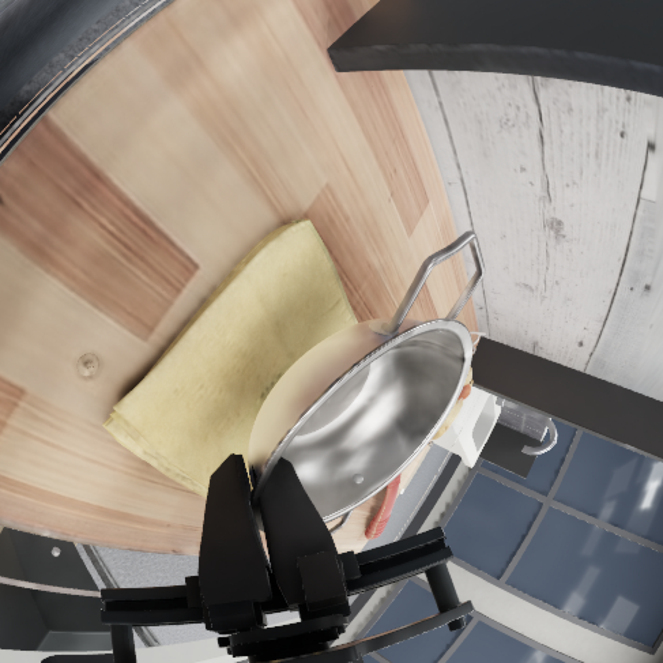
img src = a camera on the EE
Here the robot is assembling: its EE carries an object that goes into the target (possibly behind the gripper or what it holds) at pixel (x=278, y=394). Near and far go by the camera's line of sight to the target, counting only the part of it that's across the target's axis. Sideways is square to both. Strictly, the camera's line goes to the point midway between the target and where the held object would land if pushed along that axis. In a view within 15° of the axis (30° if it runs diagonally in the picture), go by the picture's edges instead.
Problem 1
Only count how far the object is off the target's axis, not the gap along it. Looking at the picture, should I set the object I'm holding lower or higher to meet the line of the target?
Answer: lower

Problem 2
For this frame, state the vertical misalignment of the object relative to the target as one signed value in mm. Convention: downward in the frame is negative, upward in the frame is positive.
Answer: +10 mm

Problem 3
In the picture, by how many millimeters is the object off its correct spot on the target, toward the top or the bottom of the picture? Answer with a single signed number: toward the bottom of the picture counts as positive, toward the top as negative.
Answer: -10 mm

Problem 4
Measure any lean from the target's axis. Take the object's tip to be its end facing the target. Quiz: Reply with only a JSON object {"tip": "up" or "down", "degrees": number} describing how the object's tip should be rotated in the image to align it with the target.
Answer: {"tip": "down", "degrees": 14.8}

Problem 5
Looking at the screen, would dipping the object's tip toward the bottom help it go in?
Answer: Yes
